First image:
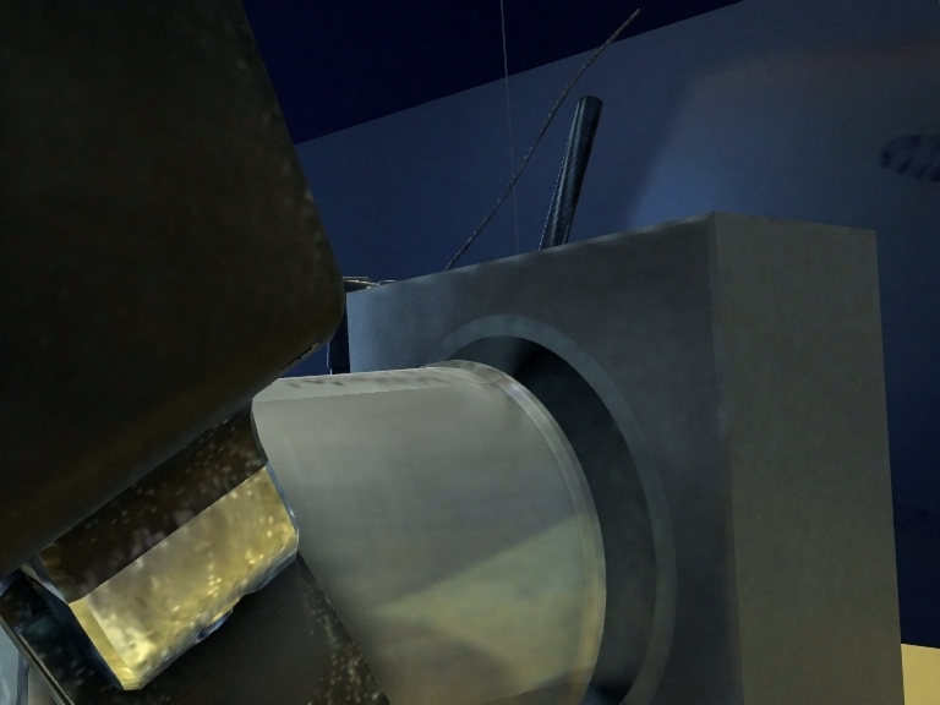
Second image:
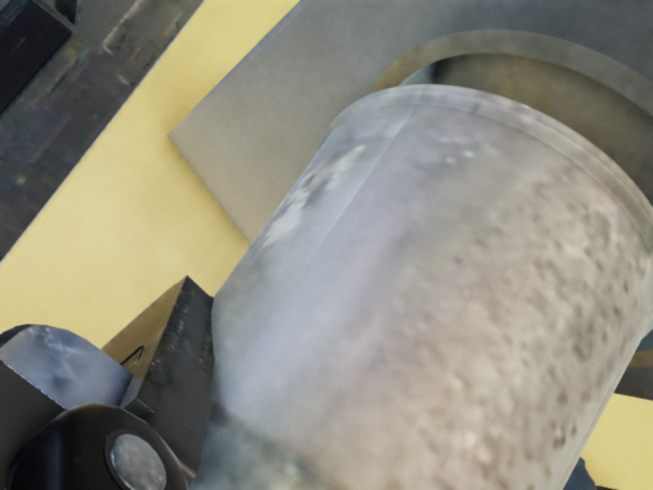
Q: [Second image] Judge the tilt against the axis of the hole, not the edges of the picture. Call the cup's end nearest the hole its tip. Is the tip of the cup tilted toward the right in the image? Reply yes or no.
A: no
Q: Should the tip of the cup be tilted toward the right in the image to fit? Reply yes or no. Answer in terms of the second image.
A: yes
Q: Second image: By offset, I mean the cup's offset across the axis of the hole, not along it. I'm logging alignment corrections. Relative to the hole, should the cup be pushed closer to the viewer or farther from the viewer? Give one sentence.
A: It should be pushed closer to the viewer.
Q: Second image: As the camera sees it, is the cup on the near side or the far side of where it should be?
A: the far side
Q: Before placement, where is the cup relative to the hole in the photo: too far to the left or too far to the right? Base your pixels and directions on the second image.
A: It's too far to the left.
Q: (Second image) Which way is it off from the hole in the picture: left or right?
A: Left
